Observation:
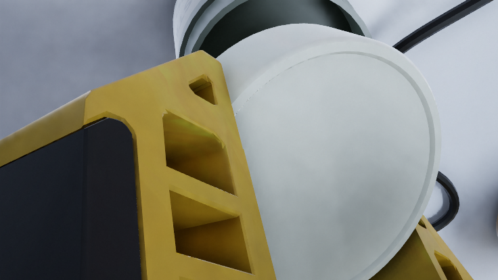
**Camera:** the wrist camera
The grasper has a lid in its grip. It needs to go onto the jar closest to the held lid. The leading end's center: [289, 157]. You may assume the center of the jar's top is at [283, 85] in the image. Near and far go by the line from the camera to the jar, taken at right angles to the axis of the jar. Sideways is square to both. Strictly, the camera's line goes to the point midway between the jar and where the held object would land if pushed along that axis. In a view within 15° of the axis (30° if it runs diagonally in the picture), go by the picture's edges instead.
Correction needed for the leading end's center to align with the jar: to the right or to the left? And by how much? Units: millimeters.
right, 6.3 mm
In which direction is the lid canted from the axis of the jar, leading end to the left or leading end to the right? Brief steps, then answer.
Leading end at [289, 157]
10 mm back along its center line: [314, 176]
If it were straight, that would be at [301, 183]
The difference has a component of 15.3 px to the right
At about 5.29 px/mm, that's 15.3 / 5.29 = 2.9 mm
Its tail end leans asin(2.9 / 10) = 17° that way, so its leading end points to the left
Final answer: left
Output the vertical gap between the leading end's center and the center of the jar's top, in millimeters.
26.6 mm
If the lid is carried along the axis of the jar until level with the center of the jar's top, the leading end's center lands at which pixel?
[265, 104]
